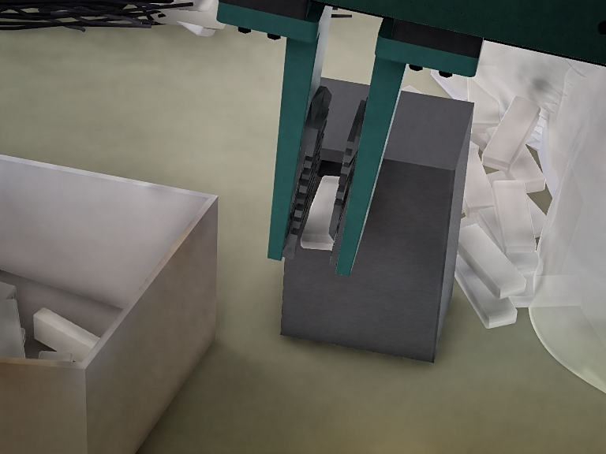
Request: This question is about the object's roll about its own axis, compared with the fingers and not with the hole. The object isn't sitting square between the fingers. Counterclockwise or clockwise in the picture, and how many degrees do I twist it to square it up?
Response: Clockwise, 11.0°
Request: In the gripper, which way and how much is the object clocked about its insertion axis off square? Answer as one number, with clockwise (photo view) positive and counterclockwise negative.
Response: -11.0°
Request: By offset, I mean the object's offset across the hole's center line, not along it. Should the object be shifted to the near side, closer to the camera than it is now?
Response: Yes
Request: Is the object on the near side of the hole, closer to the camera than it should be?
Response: No
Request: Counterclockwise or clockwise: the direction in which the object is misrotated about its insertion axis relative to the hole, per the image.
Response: counterclockwise
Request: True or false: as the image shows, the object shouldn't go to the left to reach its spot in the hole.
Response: False
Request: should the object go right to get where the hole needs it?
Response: no
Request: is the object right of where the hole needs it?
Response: yes
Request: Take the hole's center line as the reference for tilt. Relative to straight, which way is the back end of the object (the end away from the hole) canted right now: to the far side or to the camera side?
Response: Camera side
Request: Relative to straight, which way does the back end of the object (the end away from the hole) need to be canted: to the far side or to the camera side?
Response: Far side
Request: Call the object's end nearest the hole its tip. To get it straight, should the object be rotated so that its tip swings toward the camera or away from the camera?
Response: Toward the camera
